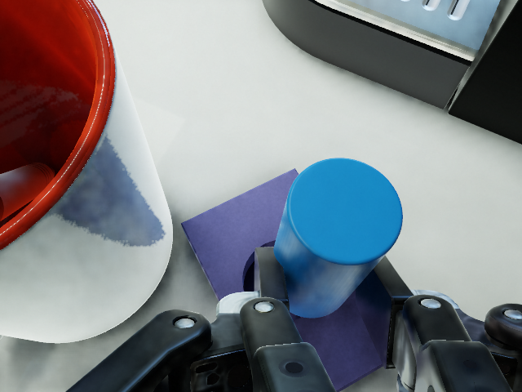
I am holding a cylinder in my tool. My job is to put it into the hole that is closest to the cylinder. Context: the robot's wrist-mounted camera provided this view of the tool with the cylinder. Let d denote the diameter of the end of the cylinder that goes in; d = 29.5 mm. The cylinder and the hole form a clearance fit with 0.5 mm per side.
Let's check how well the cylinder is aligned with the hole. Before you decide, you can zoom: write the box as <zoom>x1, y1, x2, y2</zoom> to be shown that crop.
<zoom>170, 110, 430, 370</zoom>
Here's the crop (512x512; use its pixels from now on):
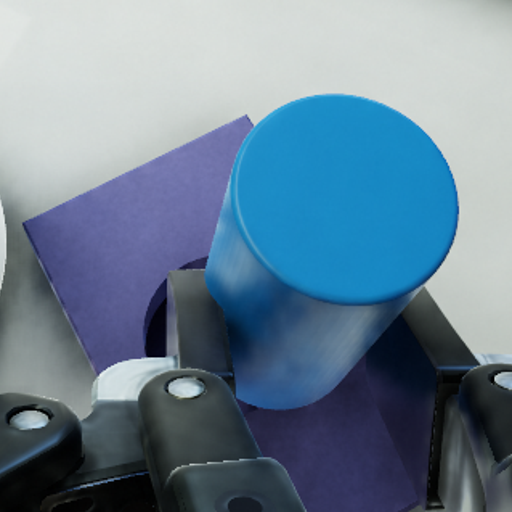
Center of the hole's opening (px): [224, 332]
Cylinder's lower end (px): [274, 328]
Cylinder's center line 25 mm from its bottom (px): [298, 282]
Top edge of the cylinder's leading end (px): [270, 250]
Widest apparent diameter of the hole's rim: 163 px
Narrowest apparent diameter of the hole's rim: 159 px
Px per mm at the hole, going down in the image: 5.3
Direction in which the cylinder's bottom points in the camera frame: [-0.07, 0.43, 0.90]
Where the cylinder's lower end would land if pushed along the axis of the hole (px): [270, 338]
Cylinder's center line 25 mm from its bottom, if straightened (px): [288, 288]
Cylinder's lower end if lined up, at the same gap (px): [226, 322]

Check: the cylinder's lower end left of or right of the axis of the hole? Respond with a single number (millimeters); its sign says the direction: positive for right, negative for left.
9

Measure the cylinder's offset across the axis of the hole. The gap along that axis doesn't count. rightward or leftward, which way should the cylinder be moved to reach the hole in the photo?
leftward

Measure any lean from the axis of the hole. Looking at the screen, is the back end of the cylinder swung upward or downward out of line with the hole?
upward

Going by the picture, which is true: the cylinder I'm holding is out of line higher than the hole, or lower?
lower

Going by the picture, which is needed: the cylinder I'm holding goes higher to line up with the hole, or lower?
higher
